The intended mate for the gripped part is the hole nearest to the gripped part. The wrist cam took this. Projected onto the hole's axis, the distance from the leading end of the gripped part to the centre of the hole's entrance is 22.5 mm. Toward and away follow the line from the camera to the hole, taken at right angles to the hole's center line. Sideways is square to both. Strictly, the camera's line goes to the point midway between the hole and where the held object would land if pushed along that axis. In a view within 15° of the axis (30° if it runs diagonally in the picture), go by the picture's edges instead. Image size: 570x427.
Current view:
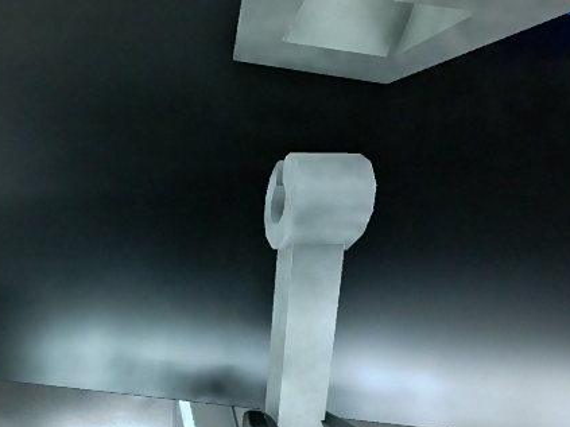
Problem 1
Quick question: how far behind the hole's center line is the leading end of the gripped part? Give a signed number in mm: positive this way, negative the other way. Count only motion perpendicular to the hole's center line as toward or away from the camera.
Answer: 19.7
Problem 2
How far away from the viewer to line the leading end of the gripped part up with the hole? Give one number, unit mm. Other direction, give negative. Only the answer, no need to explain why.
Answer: -19.7
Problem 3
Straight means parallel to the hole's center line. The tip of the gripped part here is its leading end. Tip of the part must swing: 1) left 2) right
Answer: 2
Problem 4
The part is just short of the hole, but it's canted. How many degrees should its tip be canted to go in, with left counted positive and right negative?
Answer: -13.6°
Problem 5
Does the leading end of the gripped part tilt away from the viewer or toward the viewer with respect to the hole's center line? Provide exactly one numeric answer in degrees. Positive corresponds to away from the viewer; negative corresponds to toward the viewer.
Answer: 12.0
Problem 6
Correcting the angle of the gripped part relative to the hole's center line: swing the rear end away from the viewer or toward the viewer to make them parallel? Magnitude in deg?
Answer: 12.0 deg away
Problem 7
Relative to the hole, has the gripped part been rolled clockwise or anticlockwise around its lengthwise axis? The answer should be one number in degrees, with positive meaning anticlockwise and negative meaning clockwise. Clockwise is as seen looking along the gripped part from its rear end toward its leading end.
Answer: -8.0
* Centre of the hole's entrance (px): (359, 29)
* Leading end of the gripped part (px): (317, 157)
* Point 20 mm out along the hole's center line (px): (321, 142)
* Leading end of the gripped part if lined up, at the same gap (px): (317, 155)
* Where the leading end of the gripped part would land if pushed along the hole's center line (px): (351, 56)
